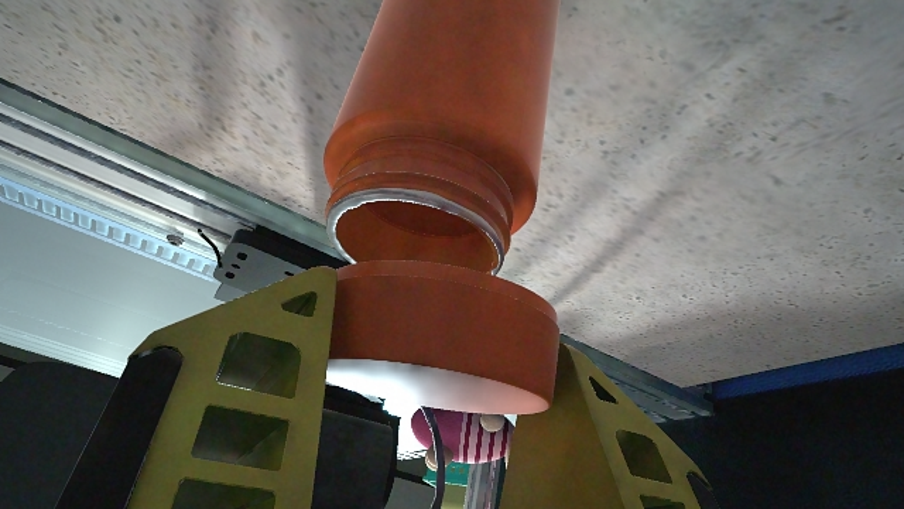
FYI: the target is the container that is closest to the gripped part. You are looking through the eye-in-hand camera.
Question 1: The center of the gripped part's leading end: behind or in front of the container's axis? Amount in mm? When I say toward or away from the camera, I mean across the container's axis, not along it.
0.2 mm behind
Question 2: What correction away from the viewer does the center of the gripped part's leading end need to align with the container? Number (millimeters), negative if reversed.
-0.2
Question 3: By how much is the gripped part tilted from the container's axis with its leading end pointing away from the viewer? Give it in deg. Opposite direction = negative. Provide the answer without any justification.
-7
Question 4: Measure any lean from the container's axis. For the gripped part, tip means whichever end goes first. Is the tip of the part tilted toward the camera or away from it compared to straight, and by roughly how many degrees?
Toward the camera, 7°
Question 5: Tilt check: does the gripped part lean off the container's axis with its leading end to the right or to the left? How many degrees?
3° left
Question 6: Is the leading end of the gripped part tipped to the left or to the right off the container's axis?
Left
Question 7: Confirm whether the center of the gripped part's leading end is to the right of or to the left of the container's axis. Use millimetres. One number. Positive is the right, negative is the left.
8.7
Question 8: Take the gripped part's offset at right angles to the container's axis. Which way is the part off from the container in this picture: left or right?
right
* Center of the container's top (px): [413, 249]
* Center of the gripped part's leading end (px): [441, 306]
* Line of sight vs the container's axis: 60°
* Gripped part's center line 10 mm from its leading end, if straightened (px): [432, 349]
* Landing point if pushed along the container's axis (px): [450, 258]
